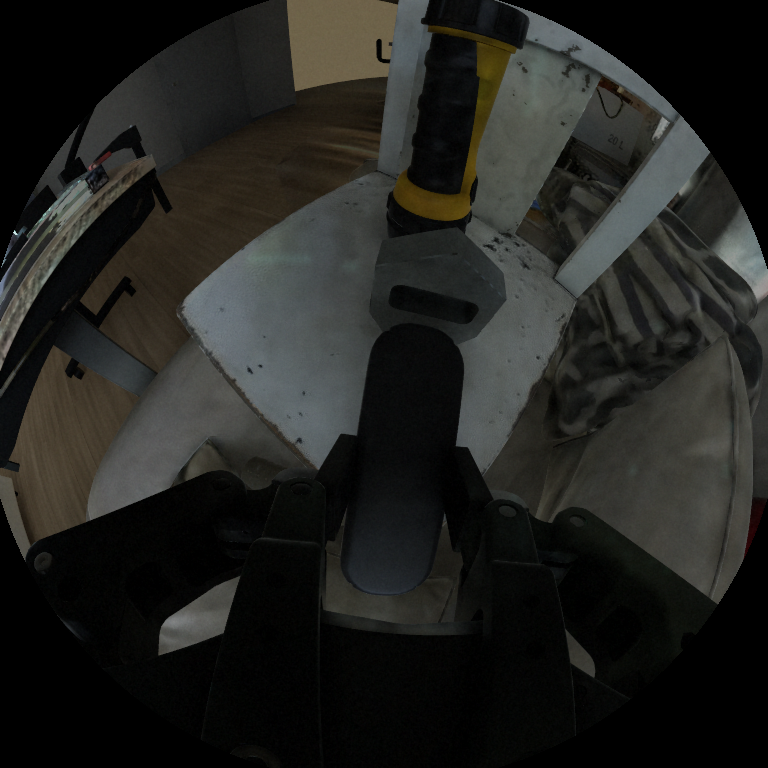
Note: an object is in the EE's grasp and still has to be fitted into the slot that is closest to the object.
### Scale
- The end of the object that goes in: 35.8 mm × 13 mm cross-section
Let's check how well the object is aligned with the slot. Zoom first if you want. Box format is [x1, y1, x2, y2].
[170, 220, 630, 680]
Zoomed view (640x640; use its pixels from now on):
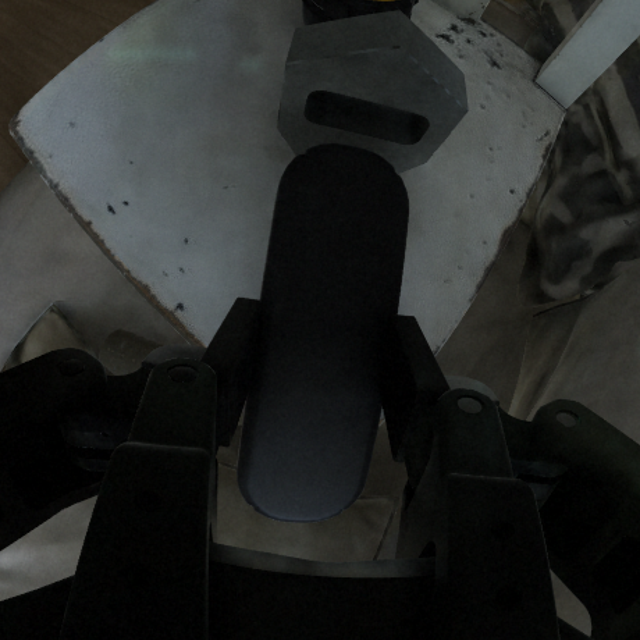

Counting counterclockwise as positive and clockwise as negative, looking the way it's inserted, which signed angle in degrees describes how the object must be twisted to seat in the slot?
3.3°

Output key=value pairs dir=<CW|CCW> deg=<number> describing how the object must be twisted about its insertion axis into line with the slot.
dir=CCW deg=3.3

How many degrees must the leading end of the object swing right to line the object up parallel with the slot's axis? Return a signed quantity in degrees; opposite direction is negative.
-0.1

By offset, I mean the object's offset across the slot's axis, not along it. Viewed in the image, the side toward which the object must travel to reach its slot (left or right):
Right

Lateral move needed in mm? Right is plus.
4.3 mm

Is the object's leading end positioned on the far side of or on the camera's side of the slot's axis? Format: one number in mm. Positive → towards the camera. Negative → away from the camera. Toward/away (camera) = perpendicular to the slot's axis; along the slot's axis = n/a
2.0

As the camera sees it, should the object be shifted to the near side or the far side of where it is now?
the far side

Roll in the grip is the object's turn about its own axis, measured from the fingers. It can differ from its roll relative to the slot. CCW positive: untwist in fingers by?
+10.2°

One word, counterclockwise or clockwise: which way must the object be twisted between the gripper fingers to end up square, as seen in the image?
counterclockwise

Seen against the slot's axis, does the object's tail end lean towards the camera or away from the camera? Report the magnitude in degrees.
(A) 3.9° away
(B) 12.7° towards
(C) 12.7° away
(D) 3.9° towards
C
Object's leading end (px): (349, 149)
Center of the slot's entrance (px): (366, 119)
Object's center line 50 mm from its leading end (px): (326, 320)
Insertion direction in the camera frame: [0.16, -0.92, 0.36]
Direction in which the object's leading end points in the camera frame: [0.15, -0.98, 0.15]
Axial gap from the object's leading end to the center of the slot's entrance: 13.8 mm
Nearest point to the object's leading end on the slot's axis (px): (363, 154)
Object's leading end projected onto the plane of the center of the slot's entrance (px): (353, 113)
